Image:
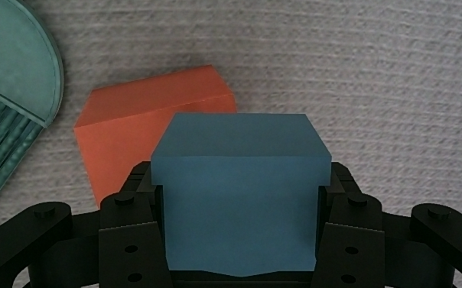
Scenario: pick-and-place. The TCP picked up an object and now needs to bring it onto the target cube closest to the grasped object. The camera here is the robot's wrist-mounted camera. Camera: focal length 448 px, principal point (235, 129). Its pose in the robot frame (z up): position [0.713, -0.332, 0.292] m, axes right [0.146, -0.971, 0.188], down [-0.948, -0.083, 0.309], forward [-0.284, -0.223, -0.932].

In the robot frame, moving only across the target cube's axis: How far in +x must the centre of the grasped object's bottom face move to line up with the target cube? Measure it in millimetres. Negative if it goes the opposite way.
-17
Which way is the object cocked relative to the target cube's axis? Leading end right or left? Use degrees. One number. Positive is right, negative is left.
10
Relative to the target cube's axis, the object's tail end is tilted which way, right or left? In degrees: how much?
10° left
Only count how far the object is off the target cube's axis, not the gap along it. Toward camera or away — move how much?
7 mm away from the camera.
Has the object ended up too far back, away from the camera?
No
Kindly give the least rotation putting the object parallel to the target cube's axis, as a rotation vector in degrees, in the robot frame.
[12, -1, 0]
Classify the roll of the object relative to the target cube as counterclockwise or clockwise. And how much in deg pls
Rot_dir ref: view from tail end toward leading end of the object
10° clockwise
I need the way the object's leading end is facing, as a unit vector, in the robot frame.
[-0.02, -0.20, -0.98]
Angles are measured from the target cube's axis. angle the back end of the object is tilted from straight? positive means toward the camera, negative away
+6°
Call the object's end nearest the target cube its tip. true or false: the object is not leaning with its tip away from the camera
false
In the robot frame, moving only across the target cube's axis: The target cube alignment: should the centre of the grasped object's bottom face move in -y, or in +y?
+y
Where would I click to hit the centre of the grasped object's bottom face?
(239, 174)
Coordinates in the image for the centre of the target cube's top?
(172, 181)
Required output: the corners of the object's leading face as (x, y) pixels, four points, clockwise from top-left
(175, 112), (305, 112), (299, 231), (179, 230)
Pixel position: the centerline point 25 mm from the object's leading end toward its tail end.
(240, 200)
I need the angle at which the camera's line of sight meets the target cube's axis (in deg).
25
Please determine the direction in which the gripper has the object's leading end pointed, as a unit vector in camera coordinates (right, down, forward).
[0.01, -0.26, 0.96]
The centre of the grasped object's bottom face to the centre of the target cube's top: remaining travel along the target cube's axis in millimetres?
27 mm
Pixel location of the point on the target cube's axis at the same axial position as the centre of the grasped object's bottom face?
(176, 210)
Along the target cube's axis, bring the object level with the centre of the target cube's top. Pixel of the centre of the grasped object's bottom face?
(228, 150)
